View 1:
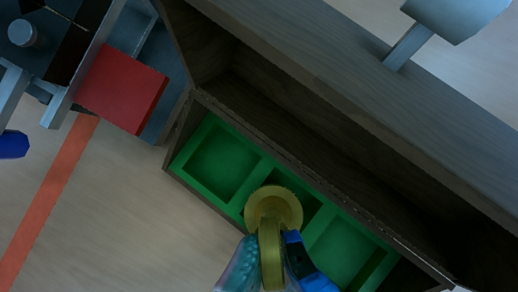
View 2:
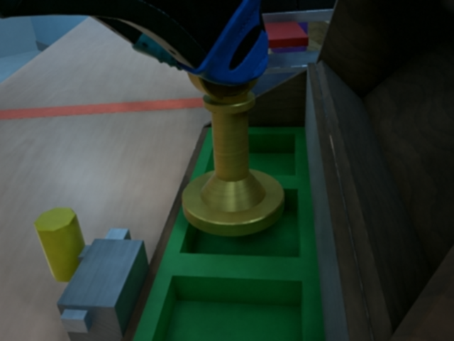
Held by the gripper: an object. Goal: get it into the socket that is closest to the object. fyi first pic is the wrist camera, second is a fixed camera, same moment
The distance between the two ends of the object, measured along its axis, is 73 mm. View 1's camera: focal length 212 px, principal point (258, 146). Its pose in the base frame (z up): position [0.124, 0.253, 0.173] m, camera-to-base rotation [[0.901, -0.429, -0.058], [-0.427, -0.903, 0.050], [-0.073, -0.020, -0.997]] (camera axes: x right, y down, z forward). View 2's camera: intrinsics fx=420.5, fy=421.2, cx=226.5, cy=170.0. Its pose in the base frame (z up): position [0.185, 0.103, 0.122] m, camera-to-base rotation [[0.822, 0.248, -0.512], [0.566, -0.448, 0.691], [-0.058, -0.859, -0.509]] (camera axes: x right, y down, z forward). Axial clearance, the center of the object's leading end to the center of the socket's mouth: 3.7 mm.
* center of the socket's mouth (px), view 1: (280, 208)
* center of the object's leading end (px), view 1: (273, 212)
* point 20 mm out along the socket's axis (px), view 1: (281, 217)
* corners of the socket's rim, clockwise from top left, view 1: (274, 166), (324, 203), (287, 252), (238, 214)
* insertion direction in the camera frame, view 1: [0.07, 0.02, 1.00]
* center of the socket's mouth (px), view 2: (244, 217)
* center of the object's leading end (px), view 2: (233, 205)
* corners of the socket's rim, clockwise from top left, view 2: (199, 187), (298, 188), (301, 257), (178, 253)
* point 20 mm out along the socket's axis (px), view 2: (242, 174)
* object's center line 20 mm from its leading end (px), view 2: (231, 161)
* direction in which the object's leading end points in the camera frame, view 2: [0.04, 0.87, 0.50]
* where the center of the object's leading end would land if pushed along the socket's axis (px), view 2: (233, 212)
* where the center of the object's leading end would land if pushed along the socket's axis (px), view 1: (273, 211)
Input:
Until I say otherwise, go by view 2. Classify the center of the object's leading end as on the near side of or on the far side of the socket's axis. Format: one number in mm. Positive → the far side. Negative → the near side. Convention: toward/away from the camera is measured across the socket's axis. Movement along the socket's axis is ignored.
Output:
3.8
